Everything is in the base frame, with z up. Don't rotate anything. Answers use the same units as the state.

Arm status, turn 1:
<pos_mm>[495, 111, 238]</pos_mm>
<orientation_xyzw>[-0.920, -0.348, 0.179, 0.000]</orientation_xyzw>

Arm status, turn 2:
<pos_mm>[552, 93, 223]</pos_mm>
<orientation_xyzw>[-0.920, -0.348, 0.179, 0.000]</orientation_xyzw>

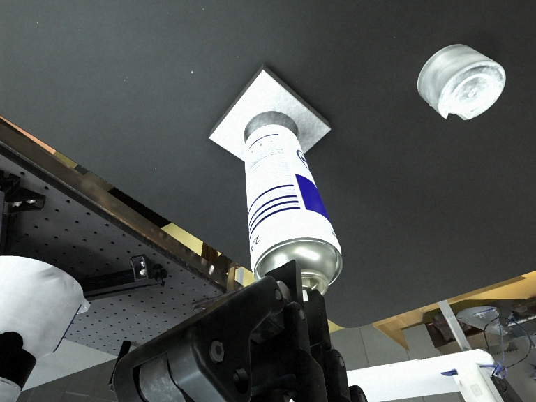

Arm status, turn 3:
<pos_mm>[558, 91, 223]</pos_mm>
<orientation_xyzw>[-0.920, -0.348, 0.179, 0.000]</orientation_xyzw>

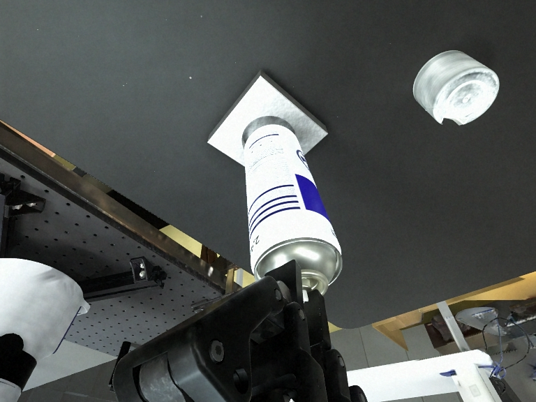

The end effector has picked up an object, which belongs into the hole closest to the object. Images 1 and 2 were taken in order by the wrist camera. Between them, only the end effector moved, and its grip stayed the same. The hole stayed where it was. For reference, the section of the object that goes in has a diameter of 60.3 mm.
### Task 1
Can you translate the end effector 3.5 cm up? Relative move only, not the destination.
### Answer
[0, 0, 35]
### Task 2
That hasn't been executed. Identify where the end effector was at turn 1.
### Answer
[495, 111, 238]
